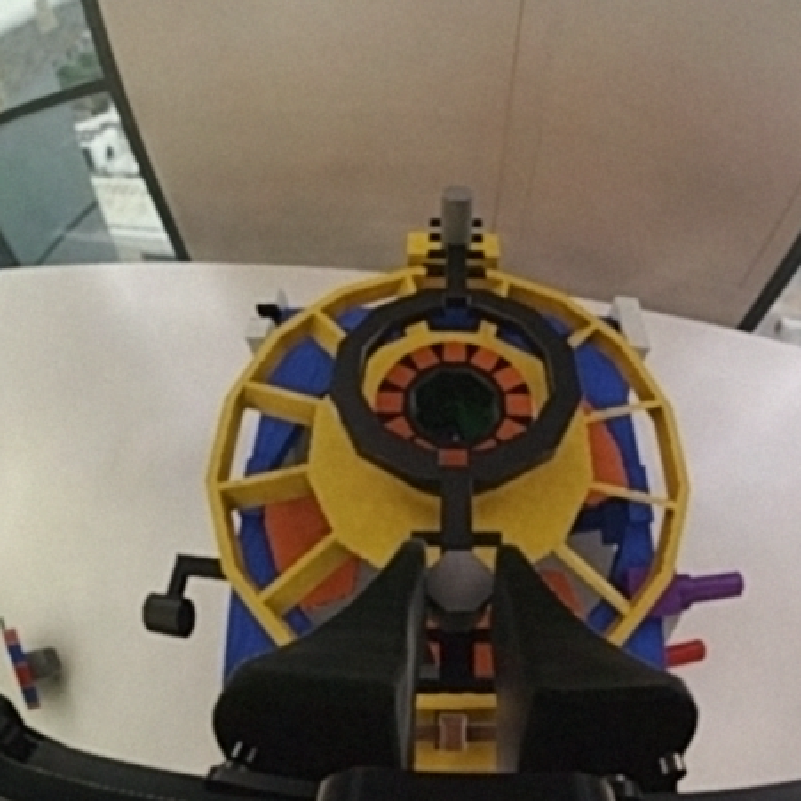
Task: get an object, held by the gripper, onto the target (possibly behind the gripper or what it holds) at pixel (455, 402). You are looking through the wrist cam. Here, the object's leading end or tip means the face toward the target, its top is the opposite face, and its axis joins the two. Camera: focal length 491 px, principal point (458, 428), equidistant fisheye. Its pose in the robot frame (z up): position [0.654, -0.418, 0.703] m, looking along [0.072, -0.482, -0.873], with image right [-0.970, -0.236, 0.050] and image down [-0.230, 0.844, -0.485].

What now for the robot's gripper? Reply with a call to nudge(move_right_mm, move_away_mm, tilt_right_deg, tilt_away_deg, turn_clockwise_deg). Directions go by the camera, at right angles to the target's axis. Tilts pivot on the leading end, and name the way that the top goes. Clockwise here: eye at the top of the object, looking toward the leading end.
nudge(0.4, 0.7, 1, -5, 0)

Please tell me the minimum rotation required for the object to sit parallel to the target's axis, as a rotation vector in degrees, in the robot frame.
[-5, -2, 0]

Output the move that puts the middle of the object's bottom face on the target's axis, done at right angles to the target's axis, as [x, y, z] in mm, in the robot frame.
[-0.2, -0.7, 0.0]

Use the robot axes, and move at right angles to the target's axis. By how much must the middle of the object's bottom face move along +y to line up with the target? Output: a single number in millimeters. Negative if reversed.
-0.7

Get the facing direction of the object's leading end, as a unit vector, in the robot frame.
[-0.04, 0.09, -1.00]
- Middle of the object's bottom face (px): (455, 382)
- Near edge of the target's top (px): (448, 477)
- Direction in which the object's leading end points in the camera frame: [-0.03, 0.57, 0.82]
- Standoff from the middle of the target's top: 15.0 mm
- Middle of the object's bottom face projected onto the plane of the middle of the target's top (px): (453, 404)
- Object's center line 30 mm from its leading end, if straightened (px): (460, 326)
